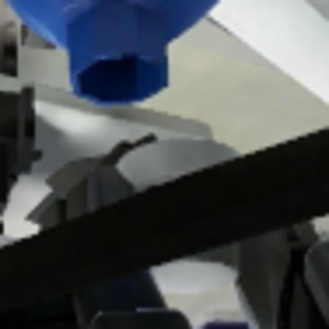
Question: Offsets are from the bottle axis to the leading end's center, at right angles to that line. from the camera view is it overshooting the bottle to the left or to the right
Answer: to the right
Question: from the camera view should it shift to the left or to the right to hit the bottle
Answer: to the left
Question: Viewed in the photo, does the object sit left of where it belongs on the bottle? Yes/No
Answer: No
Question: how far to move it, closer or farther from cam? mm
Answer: closer, 13.0 mm
